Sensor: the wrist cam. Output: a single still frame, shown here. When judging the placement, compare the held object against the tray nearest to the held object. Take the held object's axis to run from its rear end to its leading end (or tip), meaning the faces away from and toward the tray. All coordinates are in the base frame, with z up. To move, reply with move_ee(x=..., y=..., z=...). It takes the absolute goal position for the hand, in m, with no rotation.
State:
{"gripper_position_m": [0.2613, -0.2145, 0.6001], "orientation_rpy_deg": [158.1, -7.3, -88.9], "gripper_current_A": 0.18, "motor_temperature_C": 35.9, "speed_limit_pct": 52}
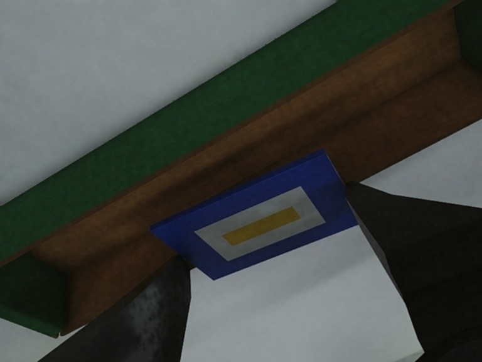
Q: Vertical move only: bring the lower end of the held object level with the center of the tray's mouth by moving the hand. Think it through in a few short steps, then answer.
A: Now at [0.2613, -0.2145, 0.6001]
Move by [0.0000, 0.0000, -0.0078]
x: 0.2613 + 0.0000 = 0.2613
y: -0.2145 + 0.0000 = -0.2145
z: 0.6001 - 0.0078 = 0.5923
So: move_ee(x=0.2613, y=-0.2145, z=0.5923)
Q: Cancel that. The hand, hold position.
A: move_ee(x=0.2613, y=-0.2145, z=0.6001)
